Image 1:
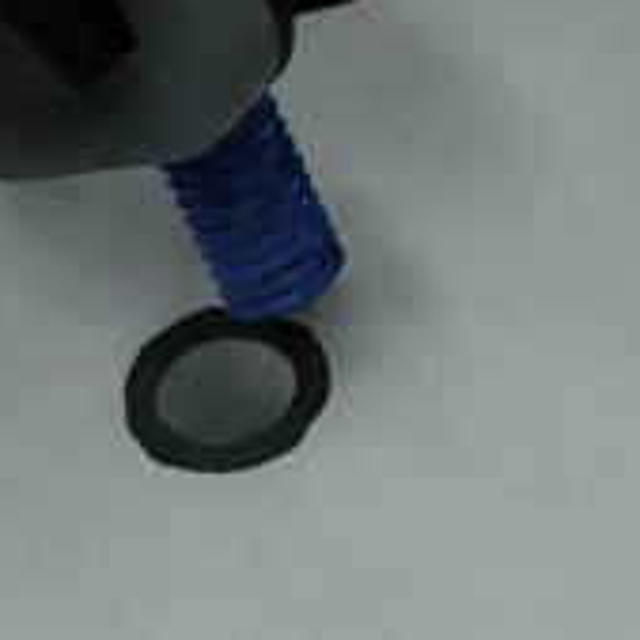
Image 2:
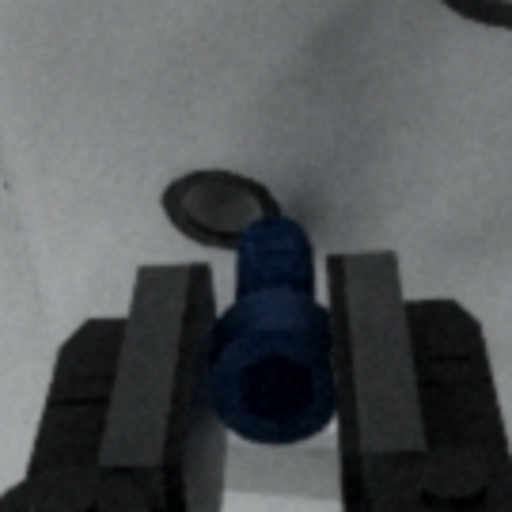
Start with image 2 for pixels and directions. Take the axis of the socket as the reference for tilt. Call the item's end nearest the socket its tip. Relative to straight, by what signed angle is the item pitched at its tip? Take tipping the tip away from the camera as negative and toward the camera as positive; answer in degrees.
-23°
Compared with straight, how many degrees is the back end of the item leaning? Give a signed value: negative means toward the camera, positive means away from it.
-23°
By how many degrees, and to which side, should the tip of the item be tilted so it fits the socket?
4° to the right
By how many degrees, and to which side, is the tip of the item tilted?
4° to the left
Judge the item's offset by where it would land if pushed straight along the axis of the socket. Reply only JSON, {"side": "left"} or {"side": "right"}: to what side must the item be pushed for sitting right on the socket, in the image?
{"side": "left"}
